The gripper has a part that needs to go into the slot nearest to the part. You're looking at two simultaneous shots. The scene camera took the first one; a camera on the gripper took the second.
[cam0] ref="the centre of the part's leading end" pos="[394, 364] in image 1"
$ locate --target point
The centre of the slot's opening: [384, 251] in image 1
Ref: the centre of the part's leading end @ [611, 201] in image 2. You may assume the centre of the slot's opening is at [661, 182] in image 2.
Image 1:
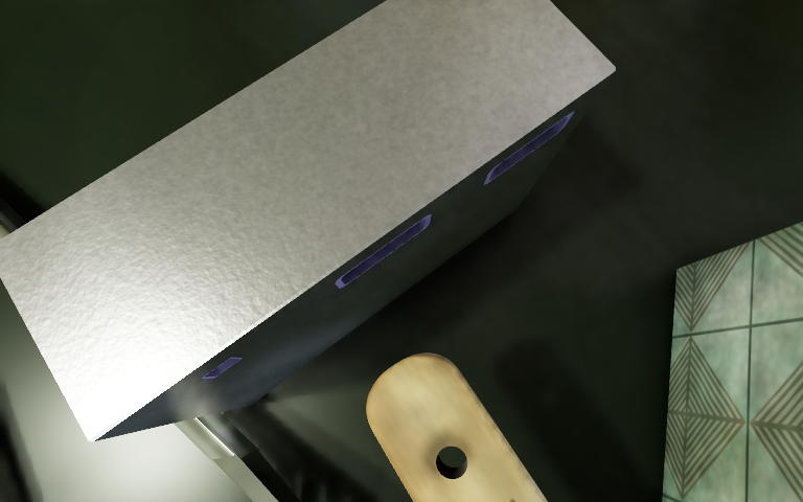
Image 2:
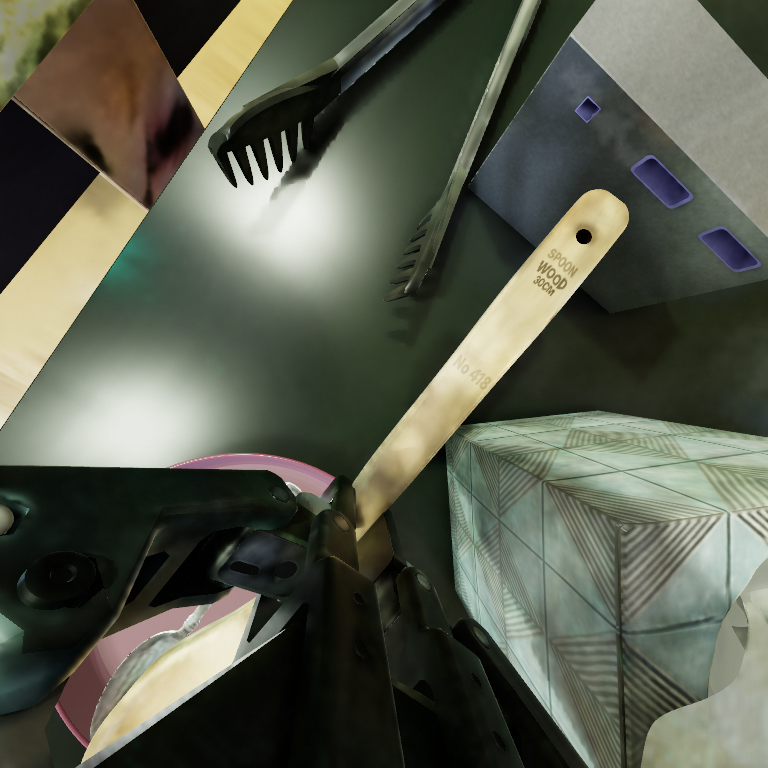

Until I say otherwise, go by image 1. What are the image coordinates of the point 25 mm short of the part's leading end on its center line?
[462, 471]

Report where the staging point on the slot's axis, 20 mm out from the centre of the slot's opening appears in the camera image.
[438, 323]

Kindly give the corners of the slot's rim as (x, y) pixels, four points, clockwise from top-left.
[339, 278], [426, 216], [424, 228], [344, 285]

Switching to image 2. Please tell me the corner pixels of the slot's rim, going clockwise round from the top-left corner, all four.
[631, 170], [652, 156], [691, 195], [669, 207]

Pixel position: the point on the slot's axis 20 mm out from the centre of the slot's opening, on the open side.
[634, 220]

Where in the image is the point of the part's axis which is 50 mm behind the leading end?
[534, 295]

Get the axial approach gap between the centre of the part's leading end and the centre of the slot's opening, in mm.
21 mm

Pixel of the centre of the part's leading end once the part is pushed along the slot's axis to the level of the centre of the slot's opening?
[640, 160]

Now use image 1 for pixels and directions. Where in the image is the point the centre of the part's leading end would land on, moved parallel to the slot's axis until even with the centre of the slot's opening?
[337, 285]

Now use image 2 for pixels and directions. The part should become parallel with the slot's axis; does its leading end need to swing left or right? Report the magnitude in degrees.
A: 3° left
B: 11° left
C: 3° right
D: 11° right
A

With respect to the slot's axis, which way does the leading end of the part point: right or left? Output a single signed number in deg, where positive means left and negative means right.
-3

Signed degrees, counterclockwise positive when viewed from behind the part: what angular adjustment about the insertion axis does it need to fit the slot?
-10

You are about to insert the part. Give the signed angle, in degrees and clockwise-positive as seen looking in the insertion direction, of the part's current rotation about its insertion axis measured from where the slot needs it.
-10°

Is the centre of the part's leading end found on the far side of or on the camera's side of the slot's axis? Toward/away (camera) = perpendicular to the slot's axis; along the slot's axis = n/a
Camera's side

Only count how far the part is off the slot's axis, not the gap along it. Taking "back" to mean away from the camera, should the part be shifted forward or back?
back
